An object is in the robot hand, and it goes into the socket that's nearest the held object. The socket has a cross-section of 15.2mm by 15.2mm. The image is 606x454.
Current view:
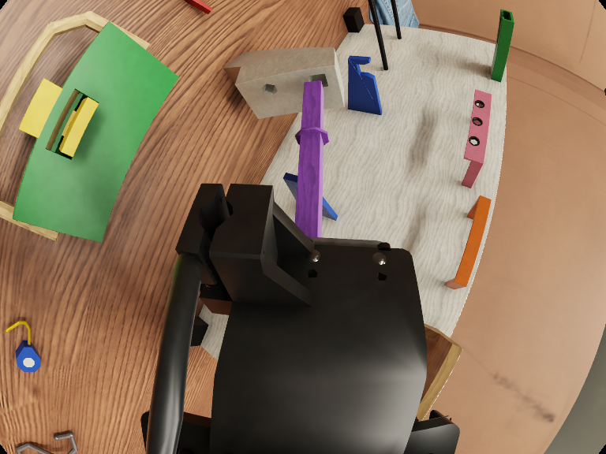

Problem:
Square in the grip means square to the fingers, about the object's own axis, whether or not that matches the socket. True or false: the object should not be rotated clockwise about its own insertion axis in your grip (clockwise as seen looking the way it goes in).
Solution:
False
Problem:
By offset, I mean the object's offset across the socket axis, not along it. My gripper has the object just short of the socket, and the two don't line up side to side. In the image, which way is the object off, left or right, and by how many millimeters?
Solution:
Left, 2.8 mm
